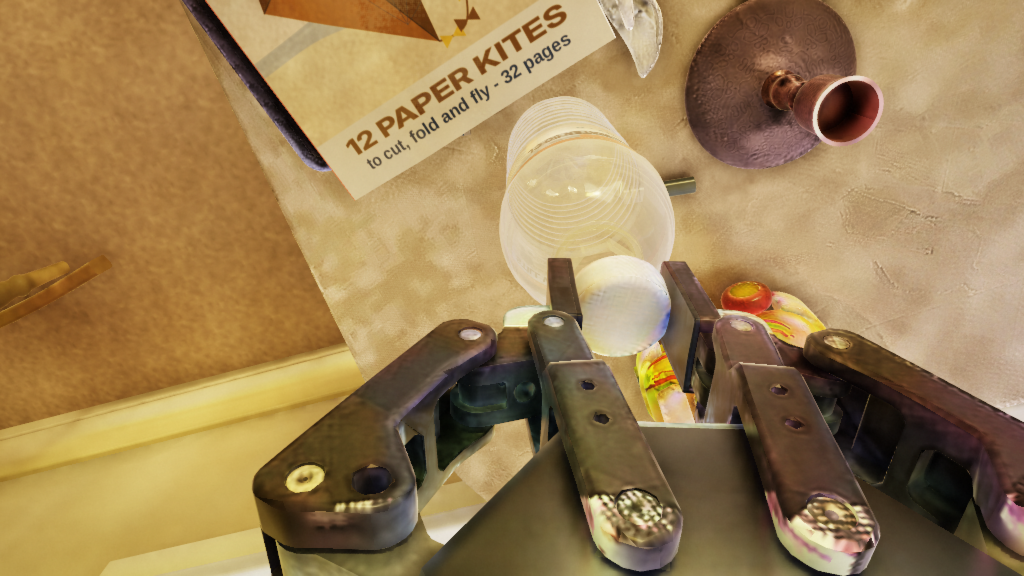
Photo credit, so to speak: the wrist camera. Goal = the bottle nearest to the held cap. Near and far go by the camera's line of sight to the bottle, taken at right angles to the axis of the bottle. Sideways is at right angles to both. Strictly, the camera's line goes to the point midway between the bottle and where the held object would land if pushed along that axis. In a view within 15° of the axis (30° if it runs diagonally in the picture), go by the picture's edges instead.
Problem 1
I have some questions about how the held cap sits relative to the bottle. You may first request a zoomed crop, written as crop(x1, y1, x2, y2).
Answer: crop(550, 200, 710, 360)
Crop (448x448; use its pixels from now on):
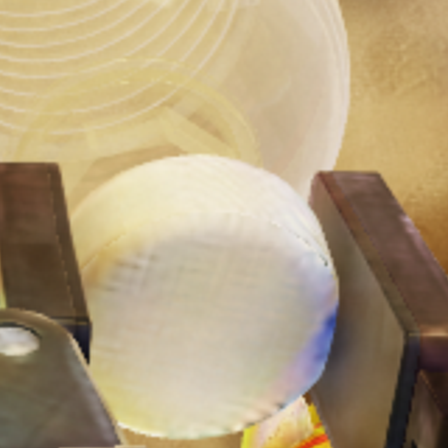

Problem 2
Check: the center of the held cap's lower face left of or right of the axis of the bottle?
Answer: Right

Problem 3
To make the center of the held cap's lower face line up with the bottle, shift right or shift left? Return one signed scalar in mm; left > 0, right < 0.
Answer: 2.4

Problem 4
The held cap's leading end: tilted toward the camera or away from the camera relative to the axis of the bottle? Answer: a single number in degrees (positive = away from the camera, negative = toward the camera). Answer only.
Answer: -7.5

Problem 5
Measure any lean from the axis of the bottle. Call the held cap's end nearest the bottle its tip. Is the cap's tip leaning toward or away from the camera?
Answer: It's leaning toward the camera.

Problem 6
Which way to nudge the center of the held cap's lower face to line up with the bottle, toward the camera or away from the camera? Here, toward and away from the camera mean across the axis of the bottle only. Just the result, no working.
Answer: Toward

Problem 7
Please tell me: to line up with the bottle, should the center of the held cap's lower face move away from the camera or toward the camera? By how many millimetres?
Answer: Toward, 1.9 mm

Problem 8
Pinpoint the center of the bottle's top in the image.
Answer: (147, 231)

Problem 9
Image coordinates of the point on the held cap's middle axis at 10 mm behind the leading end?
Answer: (198, 331)

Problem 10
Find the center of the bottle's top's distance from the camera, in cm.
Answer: 18.0 cm

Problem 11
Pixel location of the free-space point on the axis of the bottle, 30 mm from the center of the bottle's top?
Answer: (190, 370)

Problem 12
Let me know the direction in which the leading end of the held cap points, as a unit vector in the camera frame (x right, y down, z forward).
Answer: [0.01, -0.56, 0.83]

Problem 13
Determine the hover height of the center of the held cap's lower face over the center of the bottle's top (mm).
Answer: 8.3 mm

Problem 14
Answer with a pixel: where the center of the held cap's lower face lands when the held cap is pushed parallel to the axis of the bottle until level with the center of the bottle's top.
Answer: (172, 239)

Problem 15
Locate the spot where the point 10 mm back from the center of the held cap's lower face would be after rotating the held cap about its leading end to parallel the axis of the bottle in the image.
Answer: (200, 319)
